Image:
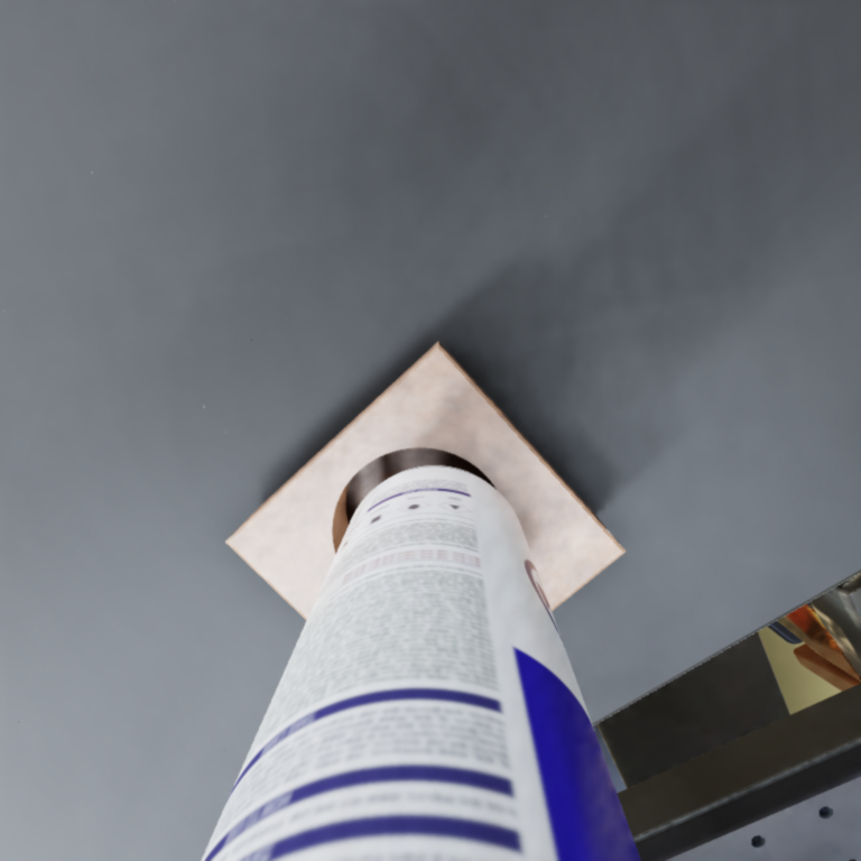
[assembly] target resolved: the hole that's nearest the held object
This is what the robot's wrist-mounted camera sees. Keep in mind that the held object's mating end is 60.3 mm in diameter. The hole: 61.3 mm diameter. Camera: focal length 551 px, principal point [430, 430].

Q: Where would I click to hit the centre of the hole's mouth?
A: [420, 534]
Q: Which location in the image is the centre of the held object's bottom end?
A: [435, 545]
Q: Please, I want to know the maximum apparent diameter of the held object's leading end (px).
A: 168 px
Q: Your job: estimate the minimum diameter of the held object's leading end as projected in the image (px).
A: 156 px
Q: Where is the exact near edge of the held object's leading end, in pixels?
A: [439, 464]
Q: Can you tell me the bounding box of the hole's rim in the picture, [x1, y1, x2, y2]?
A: [332, 447, 508, 615]
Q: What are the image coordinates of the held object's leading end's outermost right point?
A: [519, 550]
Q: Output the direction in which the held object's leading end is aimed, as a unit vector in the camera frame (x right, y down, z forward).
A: [0.02, -0.21, 0.98]
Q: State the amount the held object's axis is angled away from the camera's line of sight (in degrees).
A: 24.1°
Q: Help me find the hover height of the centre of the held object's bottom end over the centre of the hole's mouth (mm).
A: 1.2 mm
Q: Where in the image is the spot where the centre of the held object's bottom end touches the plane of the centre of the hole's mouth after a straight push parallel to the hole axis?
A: [435, 544]
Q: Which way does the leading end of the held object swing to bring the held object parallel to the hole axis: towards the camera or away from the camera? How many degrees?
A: away, 1.5°
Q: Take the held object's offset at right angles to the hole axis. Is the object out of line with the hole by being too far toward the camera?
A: No
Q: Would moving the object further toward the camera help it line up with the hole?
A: Yes
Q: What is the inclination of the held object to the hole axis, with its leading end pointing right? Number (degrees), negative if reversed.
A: 0.6
